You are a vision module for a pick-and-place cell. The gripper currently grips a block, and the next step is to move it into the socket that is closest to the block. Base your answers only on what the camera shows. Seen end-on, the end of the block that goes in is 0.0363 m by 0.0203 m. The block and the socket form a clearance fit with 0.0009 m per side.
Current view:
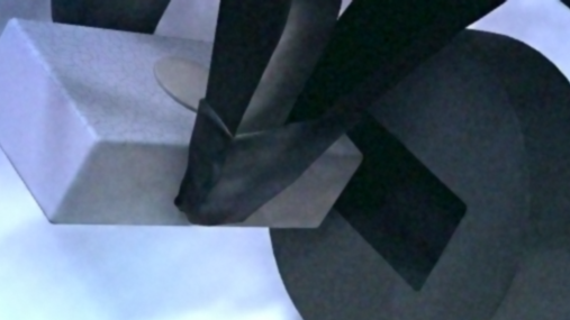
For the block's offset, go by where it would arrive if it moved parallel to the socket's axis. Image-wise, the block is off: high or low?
High
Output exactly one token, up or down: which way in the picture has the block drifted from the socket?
up
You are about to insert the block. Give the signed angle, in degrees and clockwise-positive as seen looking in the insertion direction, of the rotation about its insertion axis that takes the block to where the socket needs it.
-6°
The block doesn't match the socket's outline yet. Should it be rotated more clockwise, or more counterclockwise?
It should be rotated more counterclockwise.
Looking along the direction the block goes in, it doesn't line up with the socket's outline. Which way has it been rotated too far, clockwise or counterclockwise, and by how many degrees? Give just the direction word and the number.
clockwise 6
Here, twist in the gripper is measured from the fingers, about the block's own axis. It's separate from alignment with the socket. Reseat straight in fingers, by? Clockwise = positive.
-6°
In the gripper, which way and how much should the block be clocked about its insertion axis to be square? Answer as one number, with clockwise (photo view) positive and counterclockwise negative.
-6°
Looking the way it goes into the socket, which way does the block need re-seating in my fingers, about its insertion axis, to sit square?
Counterclockwise
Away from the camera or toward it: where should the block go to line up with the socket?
Toward it
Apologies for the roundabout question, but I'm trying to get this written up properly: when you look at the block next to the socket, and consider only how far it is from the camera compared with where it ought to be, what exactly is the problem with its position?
It's too far from the camera
